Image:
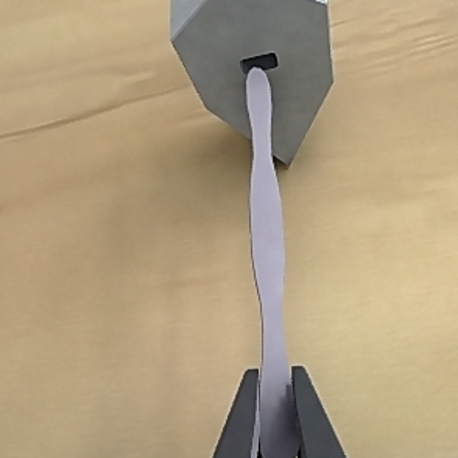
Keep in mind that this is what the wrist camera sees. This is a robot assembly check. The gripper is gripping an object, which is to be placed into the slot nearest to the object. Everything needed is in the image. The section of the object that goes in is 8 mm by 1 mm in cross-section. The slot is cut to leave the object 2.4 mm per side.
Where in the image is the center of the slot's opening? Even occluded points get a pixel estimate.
(259, 63)
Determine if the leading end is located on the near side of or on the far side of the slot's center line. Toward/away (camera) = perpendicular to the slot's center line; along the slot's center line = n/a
near side
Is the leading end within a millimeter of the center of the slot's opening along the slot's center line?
no
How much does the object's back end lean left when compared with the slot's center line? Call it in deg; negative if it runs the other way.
1.1
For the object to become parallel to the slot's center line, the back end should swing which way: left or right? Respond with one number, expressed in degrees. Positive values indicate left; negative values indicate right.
-1.1
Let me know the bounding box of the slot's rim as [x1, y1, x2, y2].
[238, 51, 279, 75]
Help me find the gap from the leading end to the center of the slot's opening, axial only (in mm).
6.4 mm
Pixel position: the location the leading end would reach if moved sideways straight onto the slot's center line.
(260, 77)
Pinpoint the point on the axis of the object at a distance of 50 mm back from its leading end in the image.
(265, 203)
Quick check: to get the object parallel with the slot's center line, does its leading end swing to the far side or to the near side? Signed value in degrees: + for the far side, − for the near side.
1.8
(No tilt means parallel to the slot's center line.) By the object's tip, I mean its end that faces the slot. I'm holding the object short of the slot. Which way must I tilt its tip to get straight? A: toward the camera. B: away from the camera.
B
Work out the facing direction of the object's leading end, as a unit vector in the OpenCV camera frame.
[-0.08, -0.95, 0.29]
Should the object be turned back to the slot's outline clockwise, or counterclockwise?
counterclockwise
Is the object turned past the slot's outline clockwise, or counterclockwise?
clockwise
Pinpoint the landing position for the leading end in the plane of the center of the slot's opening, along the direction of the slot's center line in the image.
(255, 53)
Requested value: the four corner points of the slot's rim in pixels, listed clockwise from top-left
(238, 60), (275, 51), (279, 67), (243, 75)
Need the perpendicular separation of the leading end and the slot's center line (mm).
3.8 mm
